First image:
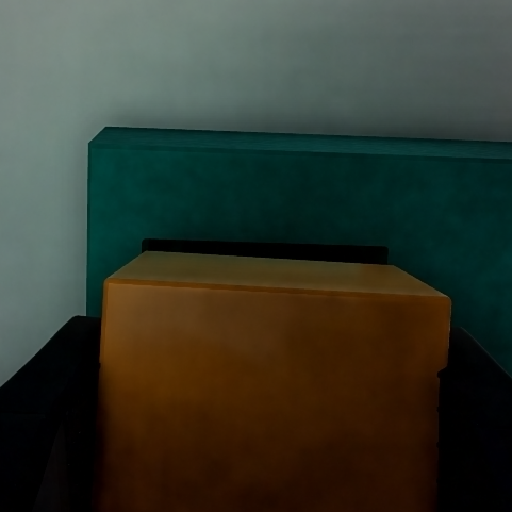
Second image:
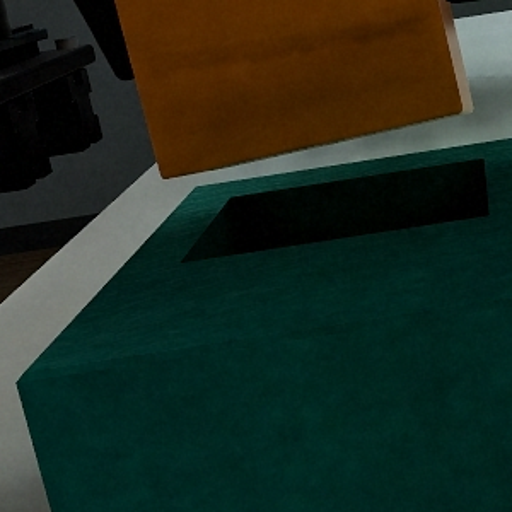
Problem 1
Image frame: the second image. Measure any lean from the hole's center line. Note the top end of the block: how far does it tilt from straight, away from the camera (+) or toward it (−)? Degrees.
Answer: 9°
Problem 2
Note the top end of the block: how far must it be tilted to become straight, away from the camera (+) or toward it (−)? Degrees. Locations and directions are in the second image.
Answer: -9°
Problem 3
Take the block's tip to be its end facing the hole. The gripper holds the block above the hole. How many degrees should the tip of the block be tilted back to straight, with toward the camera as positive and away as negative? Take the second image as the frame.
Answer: -9°
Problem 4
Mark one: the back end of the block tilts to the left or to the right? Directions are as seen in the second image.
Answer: left
